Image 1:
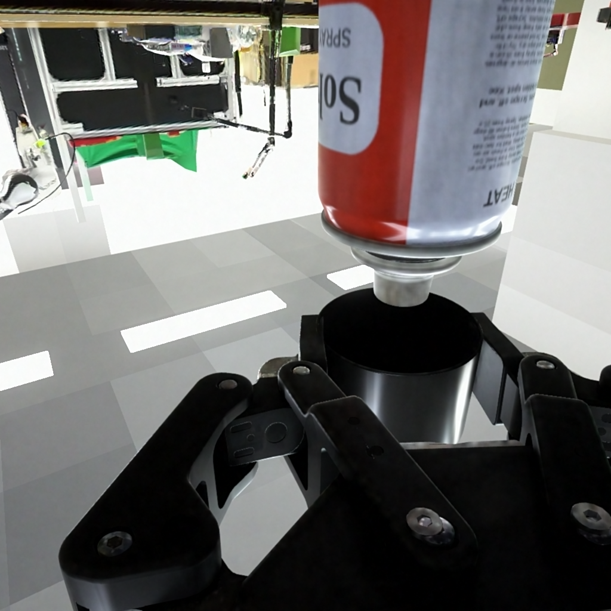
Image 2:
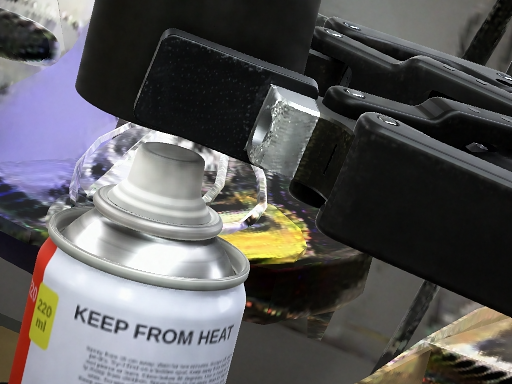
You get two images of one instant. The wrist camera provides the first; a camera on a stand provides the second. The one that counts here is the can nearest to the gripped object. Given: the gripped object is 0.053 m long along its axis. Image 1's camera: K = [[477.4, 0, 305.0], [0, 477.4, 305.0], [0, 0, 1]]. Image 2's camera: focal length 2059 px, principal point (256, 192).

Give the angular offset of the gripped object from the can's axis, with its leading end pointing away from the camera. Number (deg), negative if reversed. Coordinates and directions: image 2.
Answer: 1
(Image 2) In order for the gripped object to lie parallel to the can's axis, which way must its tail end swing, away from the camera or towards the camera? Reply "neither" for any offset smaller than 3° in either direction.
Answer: neither
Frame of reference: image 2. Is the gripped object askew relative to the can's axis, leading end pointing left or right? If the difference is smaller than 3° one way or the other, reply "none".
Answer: none
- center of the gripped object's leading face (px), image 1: (397, 324)
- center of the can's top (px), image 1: (400, 294)
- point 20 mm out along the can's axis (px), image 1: (395, 347)
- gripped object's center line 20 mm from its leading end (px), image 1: (393, 373)
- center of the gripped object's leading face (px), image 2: (182, 109)
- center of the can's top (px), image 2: (172, 151)
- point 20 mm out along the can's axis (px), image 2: (191, 72)
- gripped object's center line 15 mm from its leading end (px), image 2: (196, 49)
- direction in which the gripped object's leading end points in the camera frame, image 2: [-0.23, 0.94, 0.27]
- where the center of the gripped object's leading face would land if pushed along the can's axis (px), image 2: (172, 151)
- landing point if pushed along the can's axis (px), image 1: (400, 294)
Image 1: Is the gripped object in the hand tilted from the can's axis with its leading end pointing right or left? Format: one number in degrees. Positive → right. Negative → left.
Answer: -1
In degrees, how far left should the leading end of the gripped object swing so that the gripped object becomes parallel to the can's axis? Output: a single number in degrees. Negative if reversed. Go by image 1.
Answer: -1
